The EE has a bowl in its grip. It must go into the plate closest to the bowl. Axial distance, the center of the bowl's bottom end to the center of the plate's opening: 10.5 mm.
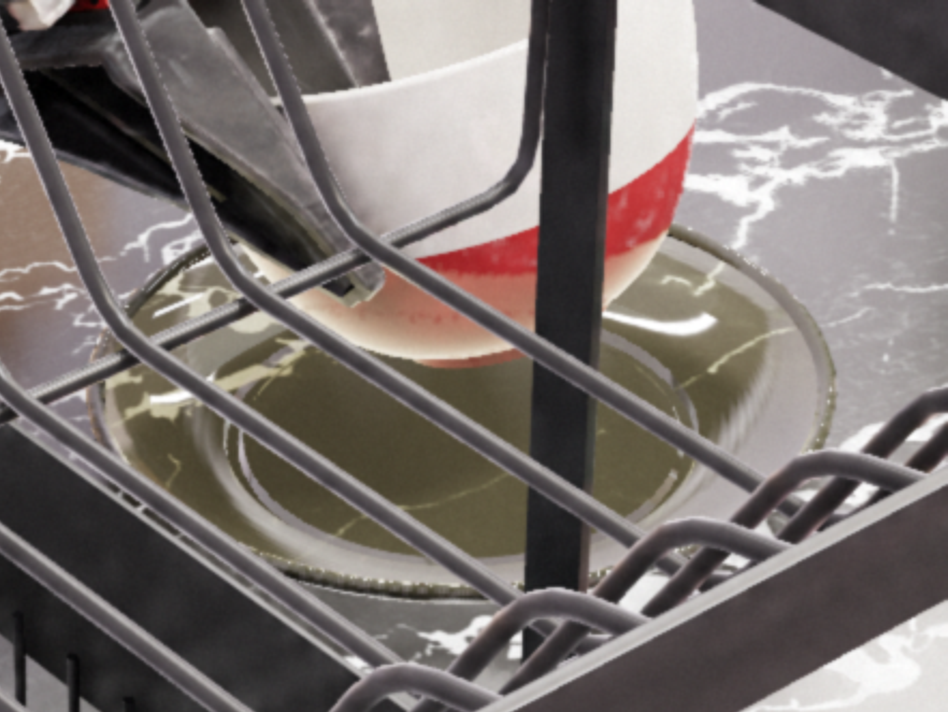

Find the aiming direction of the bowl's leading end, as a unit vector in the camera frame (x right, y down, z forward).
[0.26, 0.89, 0.38]
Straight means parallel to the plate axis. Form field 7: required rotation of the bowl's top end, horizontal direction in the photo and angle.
Right, 15°
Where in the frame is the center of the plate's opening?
x=461, y=372
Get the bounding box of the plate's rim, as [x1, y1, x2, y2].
[99, 189, 820, 582]
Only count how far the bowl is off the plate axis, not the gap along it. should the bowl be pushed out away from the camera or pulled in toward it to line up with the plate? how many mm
pulled in toward the camera, 3.8 mm
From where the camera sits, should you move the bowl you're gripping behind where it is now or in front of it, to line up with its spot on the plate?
In front
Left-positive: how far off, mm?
-9.5 mm
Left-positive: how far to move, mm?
9.5 mm
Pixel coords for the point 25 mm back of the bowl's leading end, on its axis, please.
x=476, y=210
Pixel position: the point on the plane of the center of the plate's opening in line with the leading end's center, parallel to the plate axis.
x=506, y=362
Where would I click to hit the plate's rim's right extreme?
x=824, y=372
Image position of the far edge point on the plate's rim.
x=463, y=187
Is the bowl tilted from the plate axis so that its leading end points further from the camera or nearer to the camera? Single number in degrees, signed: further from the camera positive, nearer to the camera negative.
-10
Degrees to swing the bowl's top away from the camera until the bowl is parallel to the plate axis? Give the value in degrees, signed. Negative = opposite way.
-10
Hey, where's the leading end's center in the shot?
x=507, y=319
